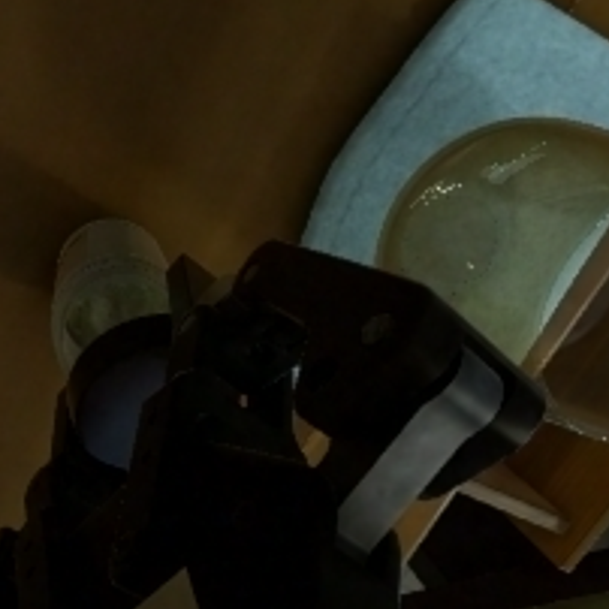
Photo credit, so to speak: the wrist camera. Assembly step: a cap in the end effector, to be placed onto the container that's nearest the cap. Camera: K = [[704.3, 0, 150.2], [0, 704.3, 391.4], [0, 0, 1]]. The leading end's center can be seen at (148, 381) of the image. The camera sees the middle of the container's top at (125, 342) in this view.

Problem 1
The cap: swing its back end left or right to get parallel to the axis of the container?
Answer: Left

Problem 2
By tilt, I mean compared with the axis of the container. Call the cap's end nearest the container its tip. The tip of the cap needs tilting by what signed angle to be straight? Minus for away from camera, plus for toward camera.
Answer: -21.7°

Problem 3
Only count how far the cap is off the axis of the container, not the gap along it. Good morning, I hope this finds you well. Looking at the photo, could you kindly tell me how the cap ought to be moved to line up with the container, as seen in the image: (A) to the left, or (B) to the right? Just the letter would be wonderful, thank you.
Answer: A

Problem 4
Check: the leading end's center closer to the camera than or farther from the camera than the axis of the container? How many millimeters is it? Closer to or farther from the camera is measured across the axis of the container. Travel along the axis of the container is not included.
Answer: 7.3 mm farther

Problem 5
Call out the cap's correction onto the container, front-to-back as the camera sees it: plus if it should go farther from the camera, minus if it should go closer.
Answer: -7.3 mm
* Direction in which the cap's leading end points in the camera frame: [-0.26, -0.66, 0.70]

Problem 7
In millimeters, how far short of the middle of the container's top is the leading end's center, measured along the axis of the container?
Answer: Hard to tell at this size: probably 0 to 20 mm. A closer look would help.
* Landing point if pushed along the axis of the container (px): (144, 363)
